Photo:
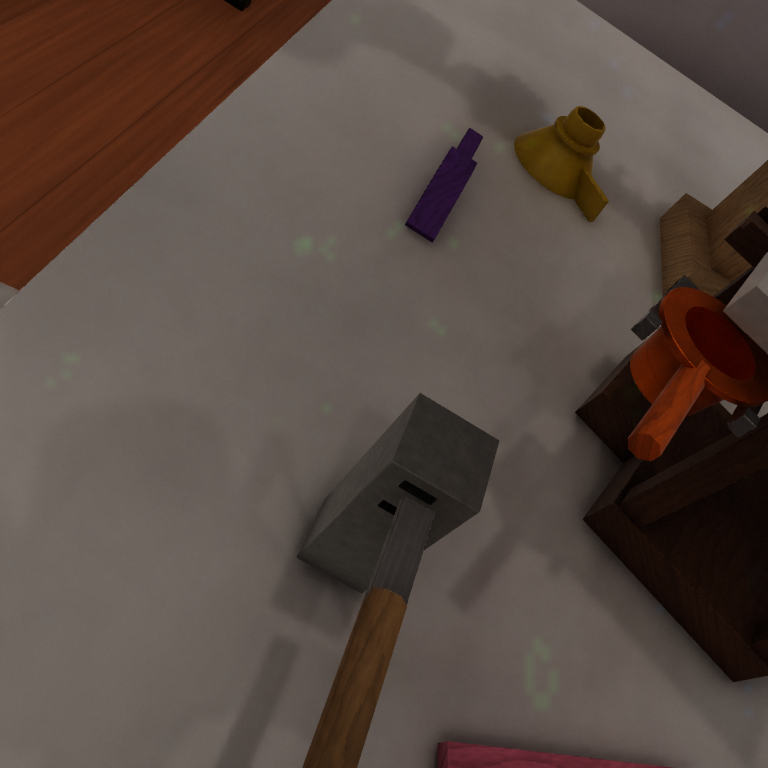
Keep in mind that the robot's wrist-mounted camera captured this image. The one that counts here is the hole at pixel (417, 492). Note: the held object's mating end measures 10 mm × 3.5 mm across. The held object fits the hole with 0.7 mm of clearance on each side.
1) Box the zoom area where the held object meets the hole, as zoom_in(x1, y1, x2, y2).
zoom_in(340, 410, 560, 630)
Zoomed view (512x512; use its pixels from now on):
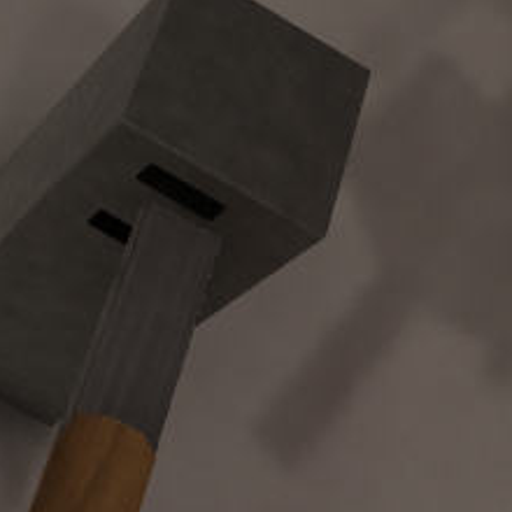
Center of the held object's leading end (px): (181, 223)
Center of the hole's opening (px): (180, 192)
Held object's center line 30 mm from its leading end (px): (102, 455)
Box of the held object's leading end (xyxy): [138, 197, 223, 248]
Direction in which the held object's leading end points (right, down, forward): [0.31, -0.69, 0.65]
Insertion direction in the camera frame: [0.32, -0.69, 0.65]
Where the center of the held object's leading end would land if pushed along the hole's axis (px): (199, 171)
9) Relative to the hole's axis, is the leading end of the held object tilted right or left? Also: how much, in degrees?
Left, 1°
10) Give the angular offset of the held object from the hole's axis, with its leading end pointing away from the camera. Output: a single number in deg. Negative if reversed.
0
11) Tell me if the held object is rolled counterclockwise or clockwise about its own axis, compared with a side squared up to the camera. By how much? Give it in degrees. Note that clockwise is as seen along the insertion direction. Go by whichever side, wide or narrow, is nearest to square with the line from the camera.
Clockwise, 16°
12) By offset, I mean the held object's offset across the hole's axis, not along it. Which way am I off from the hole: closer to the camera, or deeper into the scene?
Closer to the camera.
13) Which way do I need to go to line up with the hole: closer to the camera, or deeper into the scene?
Deeper into the scene.
